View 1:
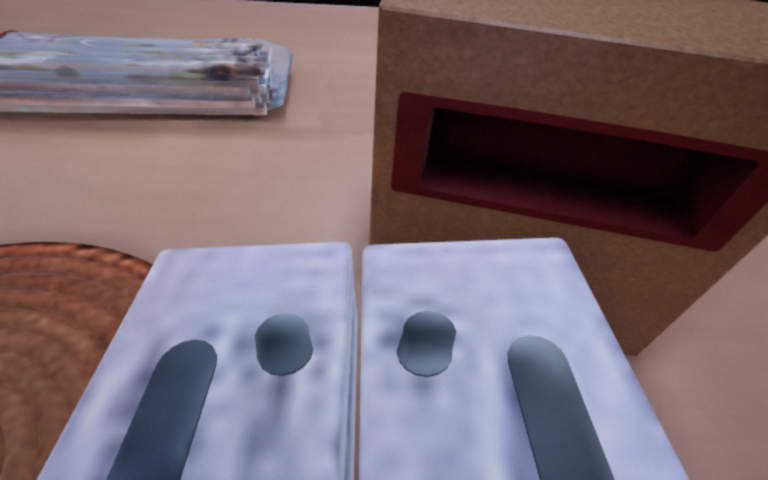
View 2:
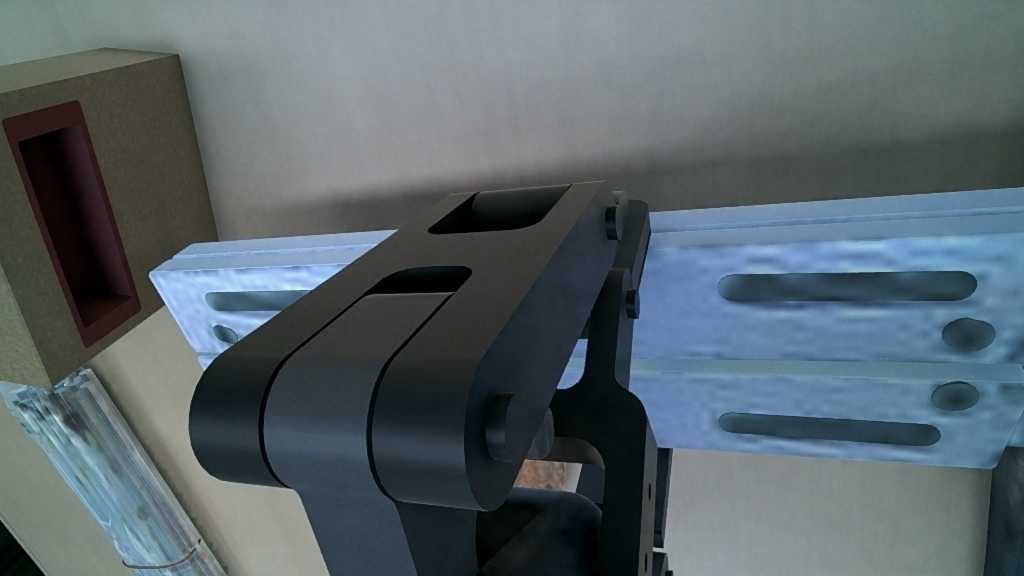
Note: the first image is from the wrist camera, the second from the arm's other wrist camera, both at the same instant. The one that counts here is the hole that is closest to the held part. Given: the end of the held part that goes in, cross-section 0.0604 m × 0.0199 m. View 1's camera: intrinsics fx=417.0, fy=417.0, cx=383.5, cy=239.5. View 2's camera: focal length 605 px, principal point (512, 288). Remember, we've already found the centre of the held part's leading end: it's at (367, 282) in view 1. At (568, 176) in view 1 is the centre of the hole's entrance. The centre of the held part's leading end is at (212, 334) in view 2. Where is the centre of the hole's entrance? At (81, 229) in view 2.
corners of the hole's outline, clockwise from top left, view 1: (430, 105), (763, 160), (692, 239), (418, 187)
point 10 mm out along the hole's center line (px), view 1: (571, 207)
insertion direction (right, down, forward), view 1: [0.22, -0.71, 0.66]
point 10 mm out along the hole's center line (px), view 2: (109, 233)
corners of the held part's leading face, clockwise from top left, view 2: (145, 273), (191, 242), (266, 383), (232, 420)
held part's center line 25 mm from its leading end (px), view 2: (270, 334)
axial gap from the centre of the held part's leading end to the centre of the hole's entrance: 37.1 mm
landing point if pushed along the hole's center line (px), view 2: (115, 318)
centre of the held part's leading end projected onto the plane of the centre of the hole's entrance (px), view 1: (408, 153)
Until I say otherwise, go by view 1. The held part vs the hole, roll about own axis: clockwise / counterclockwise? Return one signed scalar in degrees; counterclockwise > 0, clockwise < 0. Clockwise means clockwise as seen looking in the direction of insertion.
4
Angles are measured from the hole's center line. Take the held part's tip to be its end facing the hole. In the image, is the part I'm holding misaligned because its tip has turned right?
No
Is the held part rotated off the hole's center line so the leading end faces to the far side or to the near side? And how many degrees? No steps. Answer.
4° to the far side
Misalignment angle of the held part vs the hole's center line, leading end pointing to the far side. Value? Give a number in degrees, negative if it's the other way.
4
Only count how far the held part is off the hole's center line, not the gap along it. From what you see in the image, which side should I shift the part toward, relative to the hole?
The right
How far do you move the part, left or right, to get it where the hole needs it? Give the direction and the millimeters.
34.4 mm right
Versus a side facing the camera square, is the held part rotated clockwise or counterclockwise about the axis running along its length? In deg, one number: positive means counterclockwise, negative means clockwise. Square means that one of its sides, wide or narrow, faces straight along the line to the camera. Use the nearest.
2
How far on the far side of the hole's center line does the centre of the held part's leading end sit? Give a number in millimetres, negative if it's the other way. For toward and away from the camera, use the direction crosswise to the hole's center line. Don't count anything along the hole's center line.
-3.7
